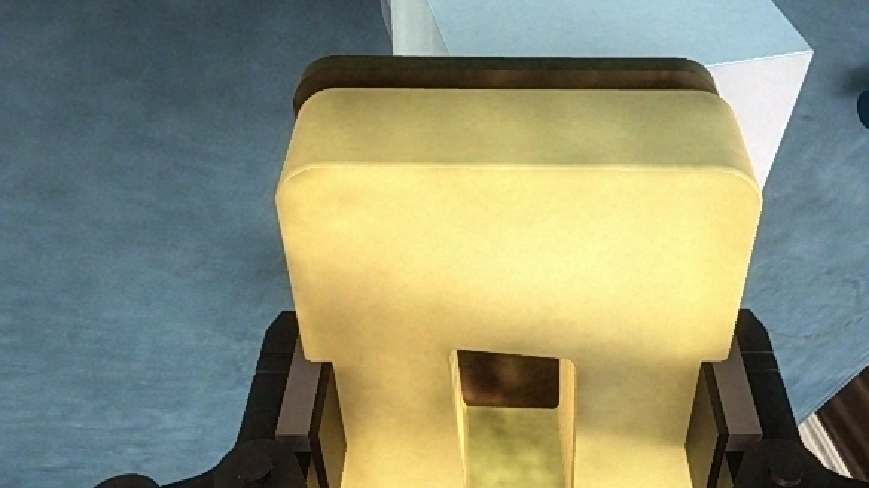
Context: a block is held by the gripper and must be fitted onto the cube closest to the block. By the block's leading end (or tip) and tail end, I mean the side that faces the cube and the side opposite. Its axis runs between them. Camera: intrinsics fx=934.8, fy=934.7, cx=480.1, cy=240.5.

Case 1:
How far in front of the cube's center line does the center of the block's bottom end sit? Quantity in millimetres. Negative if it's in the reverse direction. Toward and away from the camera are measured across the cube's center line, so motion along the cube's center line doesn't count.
10

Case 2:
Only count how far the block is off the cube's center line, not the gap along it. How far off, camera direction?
10 mm too close to the camera.

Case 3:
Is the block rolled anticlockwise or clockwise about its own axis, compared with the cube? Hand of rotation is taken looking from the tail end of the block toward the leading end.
anticlockwise

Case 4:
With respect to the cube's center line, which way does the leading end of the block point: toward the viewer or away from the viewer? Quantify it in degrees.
away, 14 degrees

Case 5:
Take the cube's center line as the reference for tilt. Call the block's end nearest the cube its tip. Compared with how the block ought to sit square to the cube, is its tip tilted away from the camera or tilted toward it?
Away from the camera

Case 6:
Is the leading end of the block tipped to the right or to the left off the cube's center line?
right

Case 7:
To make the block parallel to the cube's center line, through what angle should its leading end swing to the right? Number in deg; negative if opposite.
-13

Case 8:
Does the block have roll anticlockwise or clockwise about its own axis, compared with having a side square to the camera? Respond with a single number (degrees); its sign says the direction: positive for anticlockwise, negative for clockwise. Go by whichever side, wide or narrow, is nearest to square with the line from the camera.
-1
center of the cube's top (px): (620, 206)
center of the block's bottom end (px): (505, 300)
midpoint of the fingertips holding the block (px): (513, 322)
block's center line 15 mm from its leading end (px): (506, 357)
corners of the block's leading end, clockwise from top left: (291, 52), (722, 49), (651, 470), (359, 470)
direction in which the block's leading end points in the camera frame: [0.01, -0.64, 0.76]
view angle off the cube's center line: 52 degrees
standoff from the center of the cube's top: 18 mm
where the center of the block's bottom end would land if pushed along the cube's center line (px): (481, 235)
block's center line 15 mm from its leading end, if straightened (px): (529, 362)
